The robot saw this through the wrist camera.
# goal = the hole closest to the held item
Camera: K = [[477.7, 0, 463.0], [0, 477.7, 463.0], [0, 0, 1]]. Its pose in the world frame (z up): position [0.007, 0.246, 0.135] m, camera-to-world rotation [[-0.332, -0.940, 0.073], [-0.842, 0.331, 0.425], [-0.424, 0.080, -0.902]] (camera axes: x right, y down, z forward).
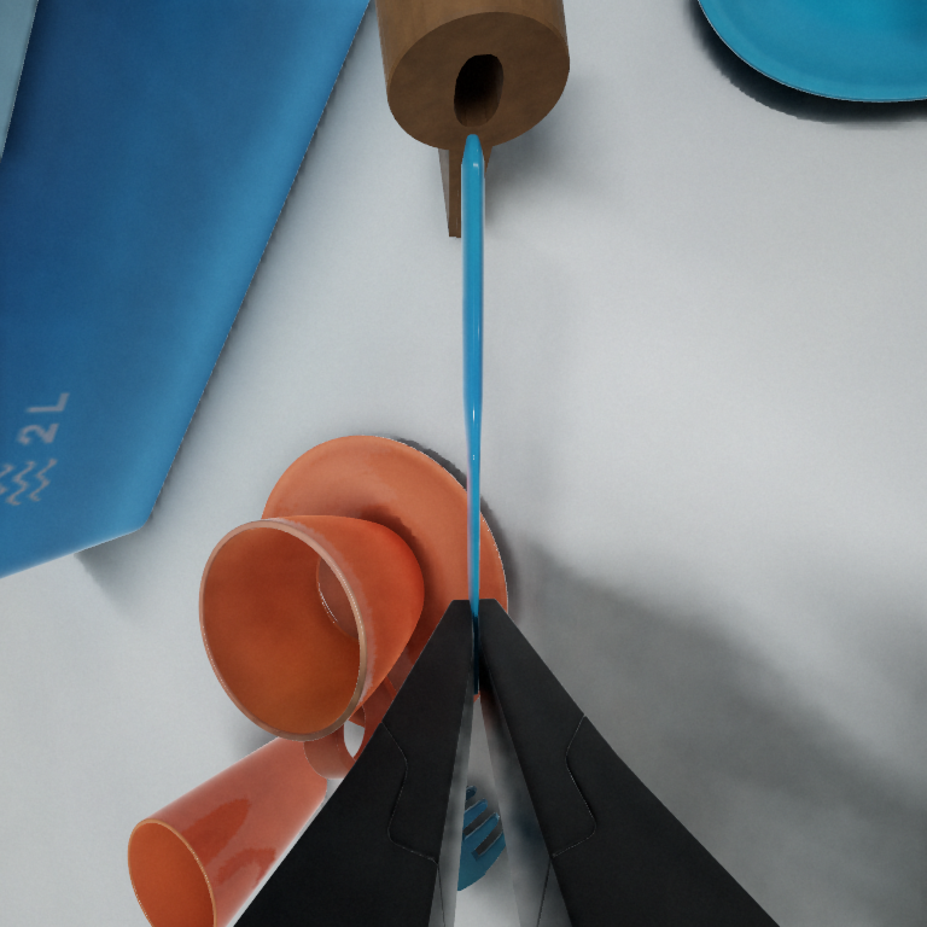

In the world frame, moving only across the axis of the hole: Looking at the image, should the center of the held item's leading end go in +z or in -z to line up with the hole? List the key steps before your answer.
Move right ≈ 1.9 mm, along [-0.22, -0.92, -0.33]
Move away from the camera ≈ 4.5 mm, along [0.08, 0.32, -0.95]
z: 1.9 × -0.33 + 4.5 × -0.95 = -4.9 mm
Final answer: -z
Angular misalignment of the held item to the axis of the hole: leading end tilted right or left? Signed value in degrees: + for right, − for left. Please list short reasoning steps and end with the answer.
Leading end at (472, 138)
50 mm back along its center line: (472, 429)
If it were straight, that would be at (508, 429)
The difference has a component of 38.0 px left
At about 5.48 px/mm, that's 38.0 / 5.48 = 6.9 mm
Its tail end leans asin(6.9 / 50) = 8° that way, so its leading end points right
Final answer: +8
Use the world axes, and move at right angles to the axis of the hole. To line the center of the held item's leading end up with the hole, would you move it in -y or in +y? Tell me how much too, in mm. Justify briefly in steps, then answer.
Move right ≈ 1.9 mm, along [-0.22, -0.92, -0.33]
Move away from the camera ≈ 4.5 mm, along [0.08, 0.32, -0.95]
y: 1.9 × -0.92 + 4.5 × 0.32 = -0.3 mm
Final answer: -y, 0.3 mm
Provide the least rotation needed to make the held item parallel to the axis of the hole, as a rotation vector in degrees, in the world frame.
[1, 6, 11]
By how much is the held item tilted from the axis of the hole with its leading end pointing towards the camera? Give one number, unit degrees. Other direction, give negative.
+9
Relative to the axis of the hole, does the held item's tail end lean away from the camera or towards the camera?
away
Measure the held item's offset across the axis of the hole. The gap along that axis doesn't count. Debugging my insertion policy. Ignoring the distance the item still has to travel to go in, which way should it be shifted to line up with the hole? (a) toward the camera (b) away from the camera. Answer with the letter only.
b
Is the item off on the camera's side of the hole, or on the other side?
the camera's side
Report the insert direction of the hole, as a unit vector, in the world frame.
[0.97, -0.23, 0.00]
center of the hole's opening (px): (478, 94)
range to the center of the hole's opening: 10.8 cm
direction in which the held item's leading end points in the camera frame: [0.00, -0.98, -0.20]
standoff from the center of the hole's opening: 10.3 mm
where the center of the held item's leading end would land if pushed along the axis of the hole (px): (464, 77)
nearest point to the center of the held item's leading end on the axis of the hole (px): (485, 152)
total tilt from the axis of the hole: 12°
